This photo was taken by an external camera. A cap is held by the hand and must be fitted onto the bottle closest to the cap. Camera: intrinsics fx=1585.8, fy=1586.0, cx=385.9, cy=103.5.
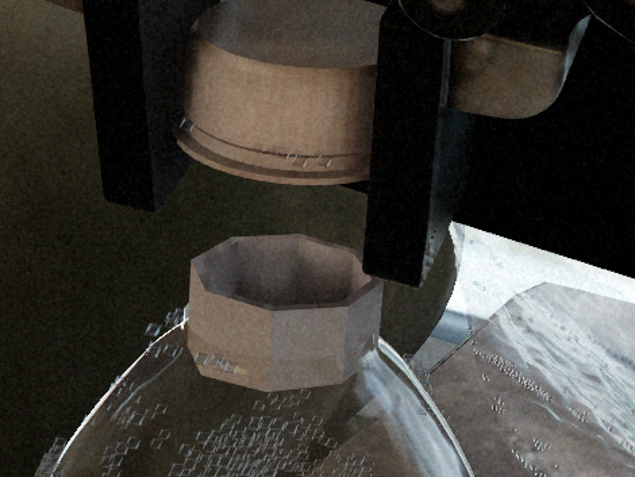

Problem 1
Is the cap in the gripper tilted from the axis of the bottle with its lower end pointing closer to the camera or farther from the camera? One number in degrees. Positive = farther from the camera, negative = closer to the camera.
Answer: 5
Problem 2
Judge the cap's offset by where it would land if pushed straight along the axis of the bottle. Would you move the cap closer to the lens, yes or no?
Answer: No
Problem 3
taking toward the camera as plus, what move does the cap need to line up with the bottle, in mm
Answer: -5.1 mm
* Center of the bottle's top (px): [287, 270]
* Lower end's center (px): [298, 134]
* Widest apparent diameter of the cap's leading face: 251 px
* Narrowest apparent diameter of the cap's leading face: 99 px
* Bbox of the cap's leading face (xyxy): [172, 88, 423, 187]
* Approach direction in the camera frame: [-0.08, 0.95, 0.30]
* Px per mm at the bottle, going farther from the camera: 3.2
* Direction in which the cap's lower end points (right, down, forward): [-0.08, 0.92, 0.38]
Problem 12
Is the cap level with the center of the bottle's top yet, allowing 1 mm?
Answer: No
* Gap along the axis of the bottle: 20.2 mm
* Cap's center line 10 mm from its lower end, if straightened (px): [303, 55]
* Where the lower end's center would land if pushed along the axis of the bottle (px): [288, 287]
